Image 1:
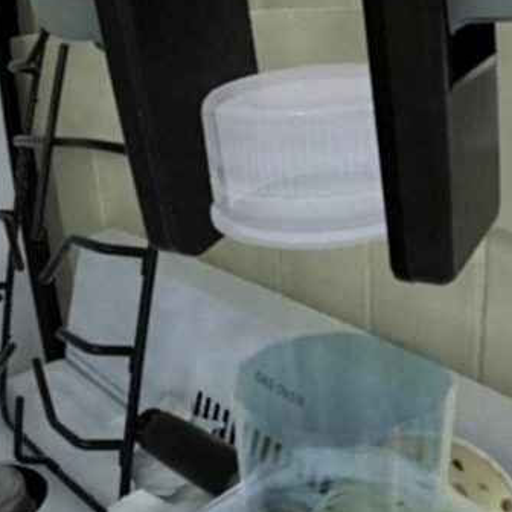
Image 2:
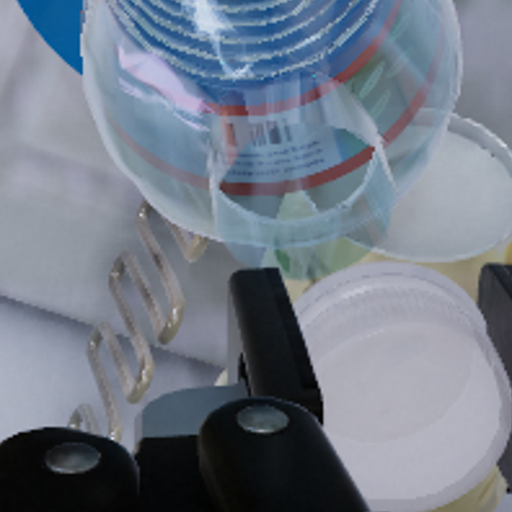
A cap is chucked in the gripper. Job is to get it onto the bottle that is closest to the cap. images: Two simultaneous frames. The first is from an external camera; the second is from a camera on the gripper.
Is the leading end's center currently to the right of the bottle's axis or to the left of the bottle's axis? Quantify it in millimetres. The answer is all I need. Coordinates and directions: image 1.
1.1 mm left
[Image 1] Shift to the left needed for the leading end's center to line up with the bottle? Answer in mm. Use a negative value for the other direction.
-1.1
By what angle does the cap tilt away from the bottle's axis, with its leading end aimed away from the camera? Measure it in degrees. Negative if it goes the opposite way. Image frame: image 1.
6.3
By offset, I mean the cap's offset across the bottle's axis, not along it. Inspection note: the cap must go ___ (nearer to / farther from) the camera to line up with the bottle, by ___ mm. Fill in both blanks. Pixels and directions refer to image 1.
Nearer to, 16.9 mm
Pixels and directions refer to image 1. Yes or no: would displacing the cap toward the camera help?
Yes
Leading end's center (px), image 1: (328, 202)
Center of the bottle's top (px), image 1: (342, 375)
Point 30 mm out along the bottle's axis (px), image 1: (336, 96)
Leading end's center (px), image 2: (379, 361)
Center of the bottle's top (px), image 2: (304, 204)
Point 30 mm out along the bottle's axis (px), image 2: (337, 335)
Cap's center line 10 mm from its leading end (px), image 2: (395, 402)
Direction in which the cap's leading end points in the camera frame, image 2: [-0.03, -0.33, 0.94]
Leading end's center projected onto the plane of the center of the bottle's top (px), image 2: (360, 296)
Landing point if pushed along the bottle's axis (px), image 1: (331, 316)
